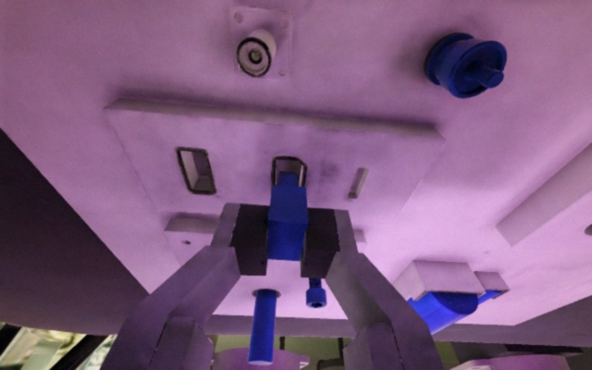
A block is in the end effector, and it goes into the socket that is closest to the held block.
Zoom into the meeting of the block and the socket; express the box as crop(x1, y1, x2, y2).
crop(230, 140, 360, 270)
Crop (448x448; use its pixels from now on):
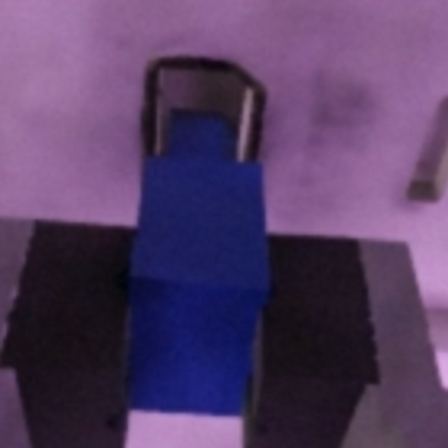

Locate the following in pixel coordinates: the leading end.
(199, 164)

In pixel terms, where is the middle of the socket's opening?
(201, 139)

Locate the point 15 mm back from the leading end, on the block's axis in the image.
(194, 261)

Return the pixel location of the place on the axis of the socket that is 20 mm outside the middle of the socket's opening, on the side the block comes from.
(195, 270)

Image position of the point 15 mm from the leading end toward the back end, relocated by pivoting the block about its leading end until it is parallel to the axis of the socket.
(194, 261)

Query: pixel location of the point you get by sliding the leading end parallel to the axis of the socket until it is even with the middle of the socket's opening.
(199, 150)

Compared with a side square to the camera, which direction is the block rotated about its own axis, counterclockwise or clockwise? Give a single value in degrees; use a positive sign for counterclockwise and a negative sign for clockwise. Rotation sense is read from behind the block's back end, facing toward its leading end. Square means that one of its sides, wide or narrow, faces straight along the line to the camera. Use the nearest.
-2

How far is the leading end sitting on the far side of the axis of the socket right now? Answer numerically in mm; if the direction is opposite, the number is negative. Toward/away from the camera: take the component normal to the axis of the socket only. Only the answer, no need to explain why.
1.8

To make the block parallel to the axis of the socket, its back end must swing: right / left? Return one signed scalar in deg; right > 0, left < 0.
0

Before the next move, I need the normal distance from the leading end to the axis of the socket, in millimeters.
1.8

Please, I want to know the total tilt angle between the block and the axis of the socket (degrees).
0
